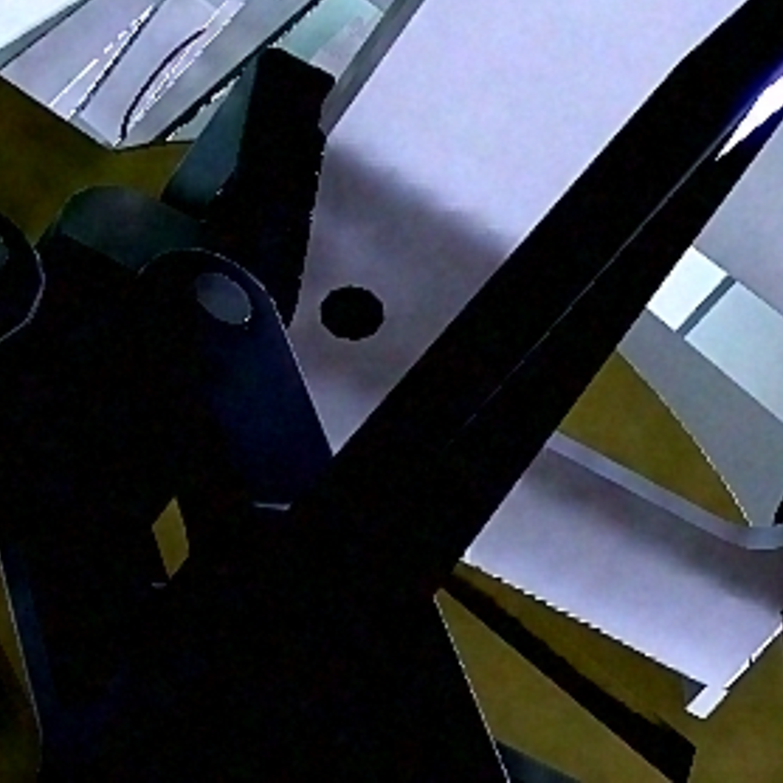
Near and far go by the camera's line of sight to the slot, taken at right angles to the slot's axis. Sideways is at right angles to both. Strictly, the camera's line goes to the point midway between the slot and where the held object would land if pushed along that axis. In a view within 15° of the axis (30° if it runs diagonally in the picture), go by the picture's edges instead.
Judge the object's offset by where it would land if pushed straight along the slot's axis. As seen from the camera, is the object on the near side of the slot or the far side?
near
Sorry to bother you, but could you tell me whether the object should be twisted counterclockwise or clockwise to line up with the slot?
Clockwise
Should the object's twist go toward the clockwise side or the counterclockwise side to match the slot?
clockwise
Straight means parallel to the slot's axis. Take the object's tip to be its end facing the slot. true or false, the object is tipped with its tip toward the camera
true
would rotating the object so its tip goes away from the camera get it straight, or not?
yes
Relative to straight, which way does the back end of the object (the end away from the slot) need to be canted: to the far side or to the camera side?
Camera side
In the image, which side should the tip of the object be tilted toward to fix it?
Left
